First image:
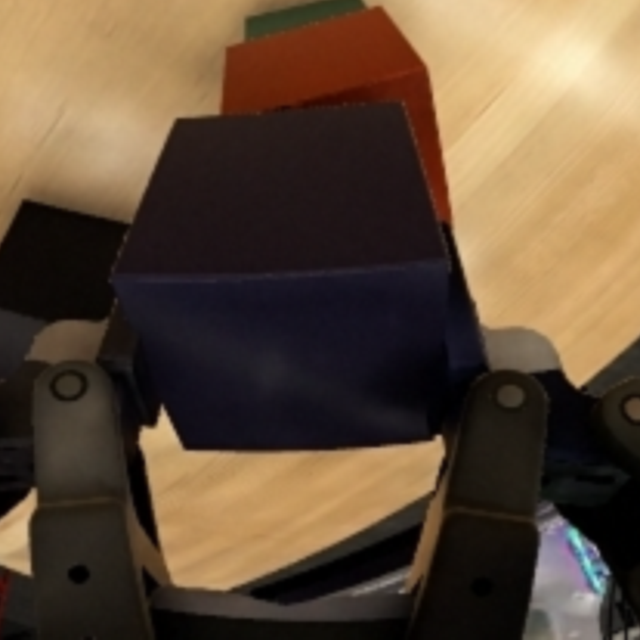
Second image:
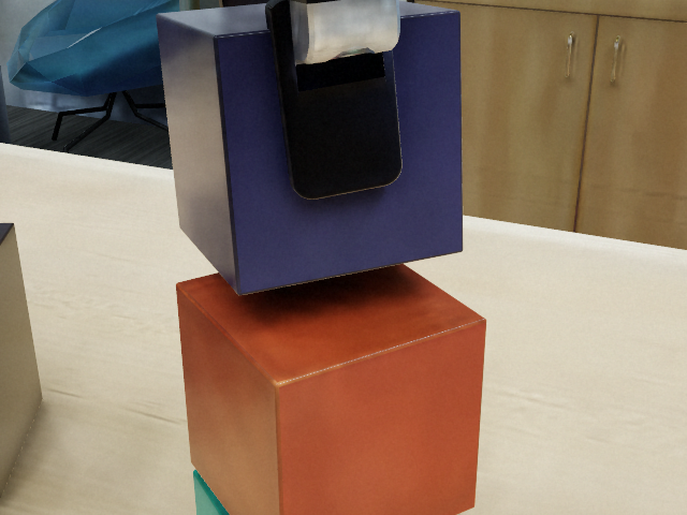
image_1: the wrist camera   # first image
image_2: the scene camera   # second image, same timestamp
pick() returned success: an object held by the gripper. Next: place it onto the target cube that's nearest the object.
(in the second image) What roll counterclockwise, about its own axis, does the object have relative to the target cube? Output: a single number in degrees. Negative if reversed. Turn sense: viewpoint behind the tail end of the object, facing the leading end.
-8

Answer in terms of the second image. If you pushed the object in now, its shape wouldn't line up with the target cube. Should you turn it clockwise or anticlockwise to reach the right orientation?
Turn it anticlockwise.

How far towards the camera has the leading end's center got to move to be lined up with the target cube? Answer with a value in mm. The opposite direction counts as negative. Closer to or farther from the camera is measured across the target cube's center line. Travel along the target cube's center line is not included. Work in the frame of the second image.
12.2

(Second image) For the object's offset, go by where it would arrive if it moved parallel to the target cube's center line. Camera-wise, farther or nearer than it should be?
Farther

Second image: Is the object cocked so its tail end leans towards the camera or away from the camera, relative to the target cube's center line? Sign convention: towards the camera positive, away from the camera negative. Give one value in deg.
-6

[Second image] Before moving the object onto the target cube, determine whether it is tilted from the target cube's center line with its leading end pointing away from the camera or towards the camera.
Towards

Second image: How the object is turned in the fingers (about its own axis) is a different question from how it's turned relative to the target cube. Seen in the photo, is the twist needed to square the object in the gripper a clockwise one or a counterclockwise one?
It's a clockwise twist.

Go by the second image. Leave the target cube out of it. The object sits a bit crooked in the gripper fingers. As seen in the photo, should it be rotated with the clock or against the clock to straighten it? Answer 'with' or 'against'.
with

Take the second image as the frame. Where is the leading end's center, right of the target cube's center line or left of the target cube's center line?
Left

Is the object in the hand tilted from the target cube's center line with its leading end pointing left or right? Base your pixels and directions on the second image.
Right

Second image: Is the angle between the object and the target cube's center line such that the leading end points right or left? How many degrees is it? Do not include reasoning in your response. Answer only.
Right, 3 deg

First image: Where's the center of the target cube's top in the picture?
[346, 183]

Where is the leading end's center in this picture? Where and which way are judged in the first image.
[299, 204]

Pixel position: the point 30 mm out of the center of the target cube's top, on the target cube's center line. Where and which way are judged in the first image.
[369, 262]

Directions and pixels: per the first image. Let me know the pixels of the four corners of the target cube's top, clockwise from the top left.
[216, 121], [429, 64], [455, 231], [275, 280]

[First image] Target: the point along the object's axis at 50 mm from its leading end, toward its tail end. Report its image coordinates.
[292, 380]

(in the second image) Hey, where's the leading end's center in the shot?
[313, 240]

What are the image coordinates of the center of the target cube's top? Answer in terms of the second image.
[325, 299]

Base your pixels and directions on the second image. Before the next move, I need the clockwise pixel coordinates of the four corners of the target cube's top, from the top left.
[173, 281], [364, 234], [490, 318], [275, 385]

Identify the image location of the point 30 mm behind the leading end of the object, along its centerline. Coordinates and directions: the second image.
[304, 108]

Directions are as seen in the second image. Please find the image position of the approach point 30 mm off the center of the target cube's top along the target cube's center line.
[324, 169]

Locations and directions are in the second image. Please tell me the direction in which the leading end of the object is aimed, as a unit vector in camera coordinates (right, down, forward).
[0.05, 0.94, 0.34]

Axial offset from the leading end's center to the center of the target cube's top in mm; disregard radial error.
8.6 mm

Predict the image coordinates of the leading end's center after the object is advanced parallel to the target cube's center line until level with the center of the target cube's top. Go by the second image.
[314, 274]

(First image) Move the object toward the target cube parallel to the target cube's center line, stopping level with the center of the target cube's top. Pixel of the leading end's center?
[296, 183]
